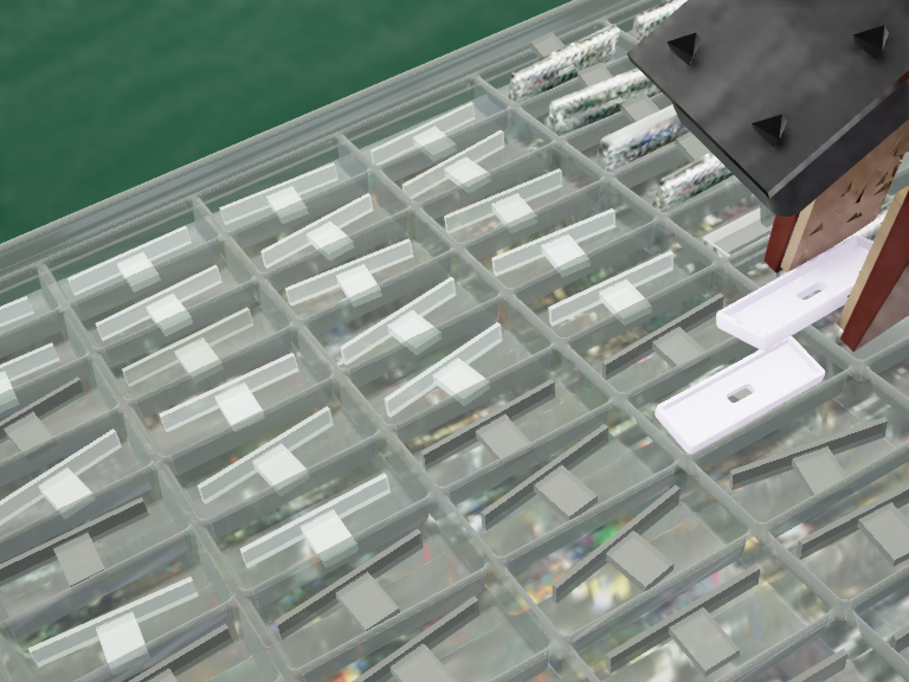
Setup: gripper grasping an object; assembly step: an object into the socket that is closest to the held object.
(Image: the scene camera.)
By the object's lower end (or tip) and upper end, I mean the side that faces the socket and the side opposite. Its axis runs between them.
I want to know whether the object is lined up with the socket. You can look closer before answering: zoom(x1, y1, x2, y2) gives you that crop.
zoom(499, 130, 909, 540)
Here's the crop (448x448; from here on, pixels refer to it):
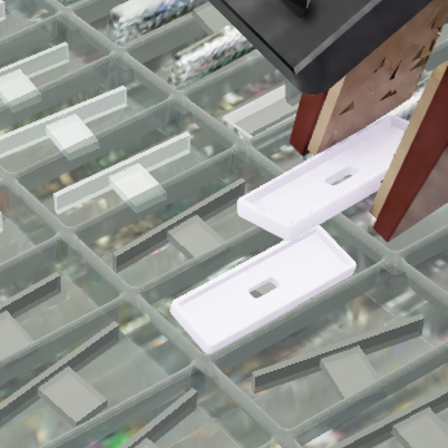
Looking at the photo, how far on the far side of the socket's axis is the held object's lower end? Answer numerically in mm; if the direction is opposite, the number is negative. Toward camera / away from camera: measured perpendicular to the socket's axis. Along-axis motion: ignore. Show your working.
Lower end at (342, 184), socket at (341, 342)
Gap along the axis ≈ 36.5 mm
Pushed straight in, it lands at (343, 343)
Its miss has a component of 1.2 px to the near side
Scale that way ≈ 3.98 px/mm
Offset = 1.2 / 3.98 = 0.3 mm
Answer: -0.3
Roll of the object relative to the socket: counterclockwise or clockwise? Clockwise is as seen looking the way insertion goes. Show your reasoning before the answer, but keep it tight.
Across its lower end, its midline runs from (315, 171) to (370, 197)
Matched to the socket, that would run from (318, 169) to (366, 199)
So it's rolled about 7° counterclockwise
Answer: counterclockwise
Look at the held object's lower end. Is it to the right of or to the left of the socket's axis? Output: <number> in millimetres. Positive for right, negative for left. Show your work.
Lower end at (342, 184), socket at (341, 342)
Gap along the axis ≈ 36.5 mm
Pushed straight in, it lands at (343, 343)
Its miss has a component of 2.3 px right
Scale that way ≈ 5.8 px/mm
Offset = 2.3 / 5.8 = 0.4 mm
Answer: 0.4
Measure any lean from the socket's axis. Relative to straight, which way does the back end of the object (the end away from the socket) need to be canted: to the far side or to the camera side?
Camera side
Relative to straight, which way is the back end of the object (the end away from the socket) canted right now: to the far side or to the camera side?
Far side
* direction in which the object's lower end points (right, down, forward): [0.15, 0.83, 0.54]
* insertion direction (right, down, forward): [0.16, 0.76, 0.63]
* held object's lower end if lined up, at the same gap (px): (339, 182)
